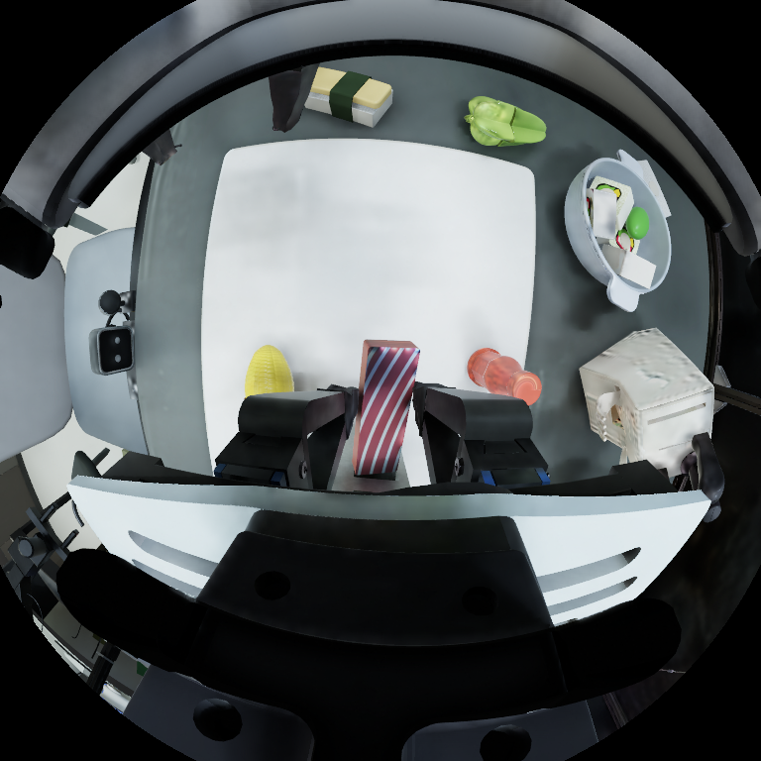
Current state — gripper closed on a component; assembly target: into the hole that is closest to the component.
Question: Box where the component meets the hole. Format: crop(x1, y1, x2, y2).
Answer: crop(250, 270, 480, 500)
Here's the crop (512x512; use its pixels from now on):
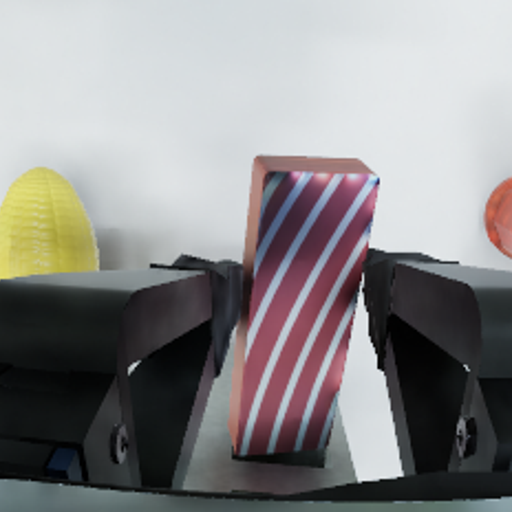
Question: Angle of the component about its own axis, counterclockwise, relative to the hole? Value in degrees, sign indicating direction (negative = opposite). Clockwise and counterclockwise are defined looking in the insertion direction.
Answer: 14
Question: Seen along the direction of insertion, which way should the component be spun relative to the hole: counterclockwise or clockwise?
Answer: It should be spun clockwise.
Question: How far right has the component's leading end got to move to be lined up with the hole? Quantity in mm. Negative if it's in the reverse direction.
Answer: 1.7
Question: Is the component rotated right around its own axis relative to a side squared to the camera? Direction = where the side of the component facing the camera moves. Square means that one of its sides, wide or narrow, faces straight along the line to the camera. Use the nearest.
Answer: Yes
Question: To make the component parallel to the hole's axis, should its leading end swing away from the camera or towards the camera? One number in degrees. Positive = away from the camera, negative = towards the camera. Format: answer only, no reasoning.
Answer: -12
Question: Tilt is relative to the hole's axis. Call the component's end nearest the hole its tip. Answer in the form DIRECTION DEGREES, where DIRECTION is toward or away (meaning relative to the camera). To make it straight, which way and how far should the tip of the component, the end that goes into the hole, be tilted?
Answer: toward 12
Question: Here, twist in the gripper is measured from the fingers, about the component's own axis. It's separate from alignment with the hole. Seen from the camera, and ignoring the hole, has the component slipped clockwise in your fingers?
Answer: No
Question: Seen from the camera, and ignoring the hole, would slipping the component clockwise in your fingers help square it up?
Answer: Yes
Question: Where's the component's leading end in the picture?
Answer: [277, 439]
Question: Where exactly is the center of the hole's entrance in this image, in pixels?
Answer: [281, 452]
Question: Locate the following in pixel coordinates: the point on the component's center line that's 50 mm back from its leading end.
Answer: [301, 273]
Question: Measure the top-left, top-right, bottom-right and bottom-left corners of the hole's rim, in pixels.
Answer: [233, 435], [328, 444], [333, 468], [231, 459]
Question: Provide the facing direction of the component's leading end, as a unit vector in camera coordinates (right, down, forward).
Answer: [-0.12, 0.90, 0.42]
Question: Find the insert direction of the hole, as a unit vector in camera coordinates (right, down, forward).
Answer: [-0.13, 0.97, 0.22]
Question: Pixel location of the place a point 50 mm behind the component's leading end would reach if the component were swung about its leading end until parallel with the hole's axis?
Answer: [303, 257]
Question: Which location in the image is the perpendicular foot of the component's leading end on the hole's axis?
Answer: [283, 444]
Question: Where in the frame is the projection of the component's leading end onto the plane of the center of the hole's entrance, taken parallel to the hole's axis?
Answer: [276, 446]
